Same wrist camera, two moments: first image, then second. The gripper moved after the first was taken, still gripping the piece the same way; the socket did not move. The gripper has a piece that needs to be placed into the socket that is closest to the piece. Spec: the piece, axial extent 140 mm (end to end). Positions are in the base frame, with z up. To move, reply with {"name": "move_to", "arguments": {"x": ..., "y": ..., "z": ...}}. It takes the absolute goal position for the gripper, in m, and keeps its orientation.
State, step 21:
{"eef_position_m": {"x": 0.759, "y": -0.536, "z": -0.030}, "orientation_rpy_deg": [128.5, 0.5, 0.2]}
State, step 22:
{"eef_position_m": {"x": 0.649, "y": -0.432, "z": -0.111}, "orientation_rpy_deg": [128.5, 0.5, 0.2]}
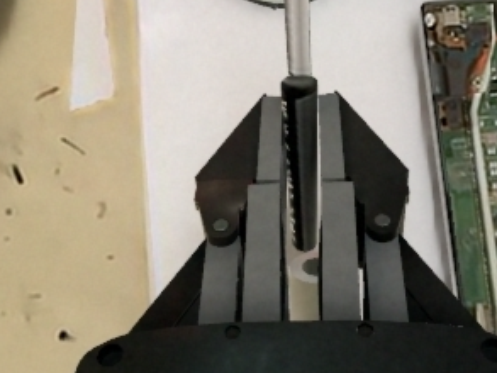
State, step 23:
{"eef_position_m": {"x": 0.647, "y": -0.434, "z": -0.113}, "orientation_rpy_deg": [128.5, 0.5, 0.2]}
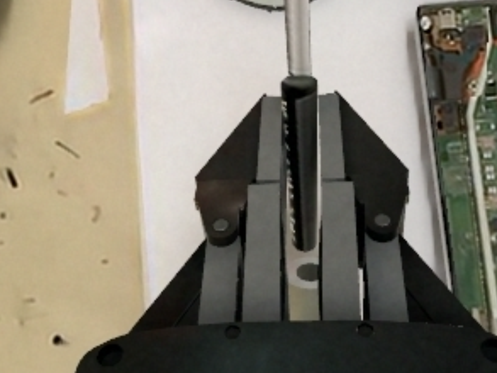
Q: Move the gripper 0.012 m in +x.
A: {"name": "move_to", "arguments": {"x": 0.659, "y": -0.434, "z": -0.113}}
